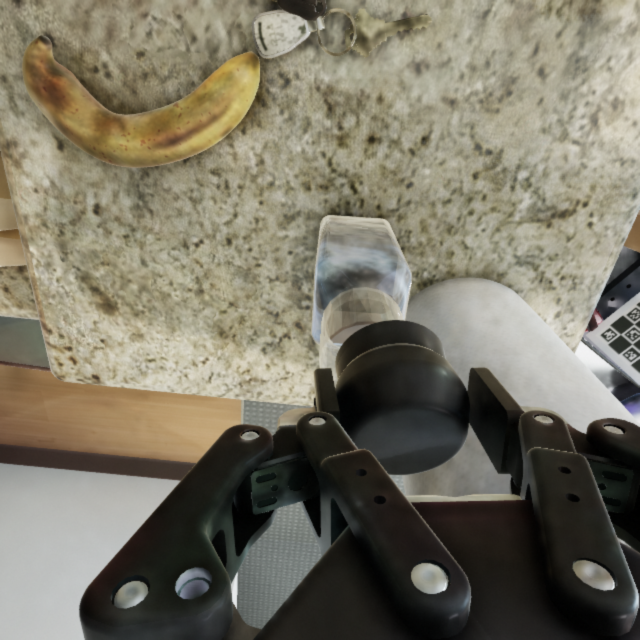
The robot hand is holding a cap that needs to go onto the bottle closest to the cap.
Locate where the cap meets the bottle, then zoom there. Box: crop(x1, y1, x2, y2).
crop(300, 210, 550, 460)
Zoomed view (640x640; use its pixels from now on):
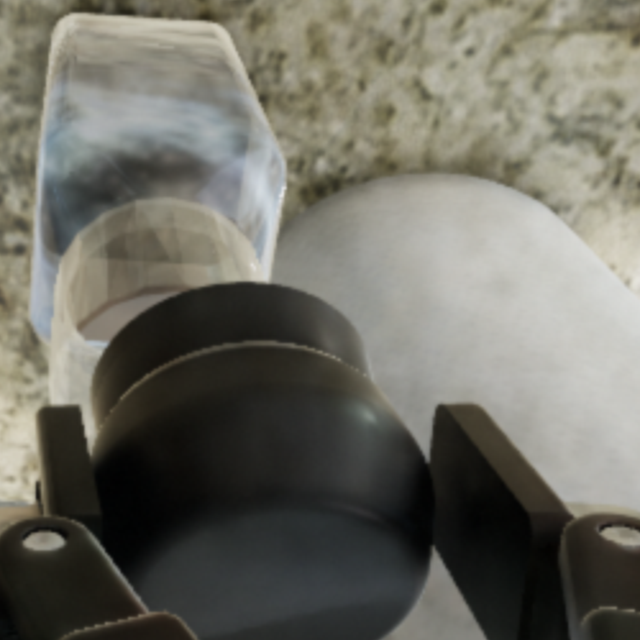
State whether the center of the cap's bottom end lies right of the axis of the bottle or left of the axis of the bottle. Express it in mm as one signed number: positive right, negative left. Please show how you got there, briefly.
Leading end at [228, 389], bottle at [171, 398]
Gap along the axis ≈ 6.3 mm
Pushed straight on, it lands at [224, 370]
Its miss has a component of 57.1 px right
Scale that way ≈ 5.65 px/mm
Offset = 57.1 / 5.65 = 10.1 mm
Answer: 10.1
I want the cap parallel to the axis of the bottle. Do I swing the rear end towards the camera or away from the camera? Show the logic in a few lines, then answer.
If it were straight, the cap would be seen about 34° from end-on
It's seen about 45° from end-on
Its rear end leans 45 - 34 = 11° away from the camera, so its leading end points towards the camera
Answer: Towards
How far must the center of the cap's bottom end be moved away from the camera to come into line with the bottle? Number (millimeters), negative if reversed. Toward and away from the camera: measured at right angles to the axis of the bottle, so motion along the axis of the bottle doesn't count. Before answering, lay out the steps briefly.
Leading end at [228, 389], bottle at [171, 398]
Gap along the axis ≈ 6.3 mm
Pushed straight on, it lands at [224, 370]
Its miss has a component of 19.5 px towards the camera
Scale that way ≈ 4.73 px/mm
Offset = 19.5 / 4.73 = 4.1 mm
Answer: 4.1
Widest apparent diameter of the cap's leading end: 281 px
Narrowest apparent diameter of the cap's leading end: 199 px
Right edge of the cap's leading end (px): [369, 367]
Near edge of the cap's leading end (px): [213, 282]
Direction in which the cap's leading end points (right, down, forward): [-0.02, -0.62, 0.79]
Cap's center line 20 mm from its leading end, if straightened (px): [243, 460]
